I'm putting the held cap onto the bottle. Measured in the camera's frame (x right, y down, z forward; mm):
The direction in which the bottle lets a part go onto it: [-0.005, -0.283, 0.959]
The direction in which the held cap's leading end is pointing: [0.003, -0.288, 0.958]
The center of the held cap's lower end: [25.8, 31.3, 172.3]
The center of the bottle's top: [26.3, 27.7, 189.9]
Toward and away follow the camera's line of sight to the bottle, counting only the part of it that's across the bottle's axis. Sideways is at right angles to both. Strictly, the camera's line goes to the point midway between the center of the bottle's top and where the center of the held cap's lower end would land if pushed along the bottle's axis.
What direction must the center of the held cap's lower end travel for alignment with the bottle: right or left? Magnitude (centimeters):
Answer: 0.00 cm
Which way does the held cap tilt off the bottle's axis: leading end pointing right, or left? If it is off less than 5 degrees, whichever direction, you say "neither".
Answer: neither
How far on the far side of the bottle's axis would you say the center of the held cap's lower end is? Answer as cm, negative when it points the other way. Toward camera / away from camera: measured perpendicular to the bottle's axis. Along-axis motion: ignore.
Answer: -0.17
